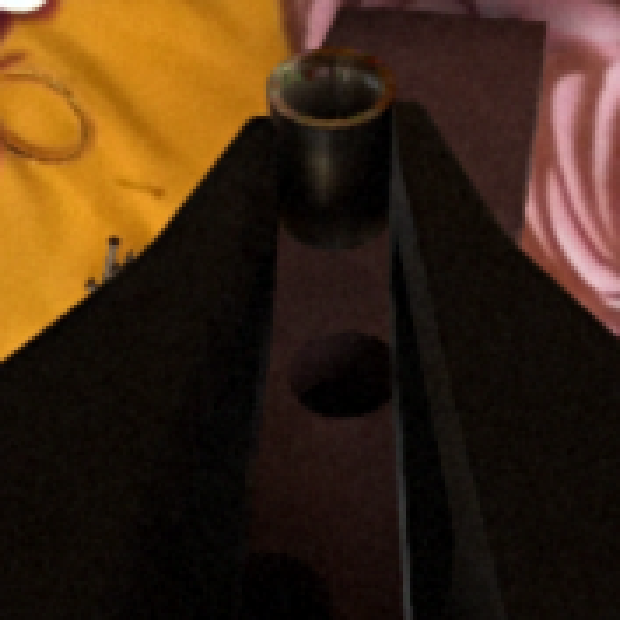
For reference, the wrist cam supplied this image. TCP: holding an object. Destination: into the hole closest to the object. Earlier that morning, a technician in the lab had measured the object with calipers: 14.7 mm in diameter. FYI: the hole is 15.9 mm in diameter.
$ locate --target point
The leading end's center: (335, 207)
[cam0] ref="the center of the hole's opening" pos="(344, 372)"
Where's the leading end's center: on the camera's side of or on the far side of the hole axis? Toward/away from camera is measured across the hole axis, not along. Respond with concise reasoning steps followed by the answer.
Leading end at (335, 207), hole at (344, 372)
Gap along the axis ≈ 29.0 mm
Pushed straight in, it lands at (344, 346)
Its miss has a component of 26.0 px away from the camera
Scale that way ≈ 5.37 px/mm
Offset = 26.0 / 5.37 = 4.8 mm
=> far side
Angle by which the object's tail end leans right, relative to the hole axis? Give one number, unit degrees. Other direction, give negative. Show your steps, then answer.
Leading end at (335, 207)
10 mm back along its center line: (333, 150)
If it were straight, that would be at (331, 148)
The difference has a component of 1.6 px right
At about 8.44 px/mm, that's 1.6 / 8.44 = 0.2 mm
Its tail end leans asin(0.2 / 10) = 1° that way, so its leading end points left
=> 1
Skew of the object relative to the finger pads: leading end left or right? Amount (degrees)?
right, 2 deg
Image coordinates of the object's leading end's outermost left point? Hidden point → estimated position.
(275, 209)
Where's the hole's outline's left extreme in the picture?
(286, 375)
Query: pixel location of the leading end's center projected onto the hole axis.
(334, 234)
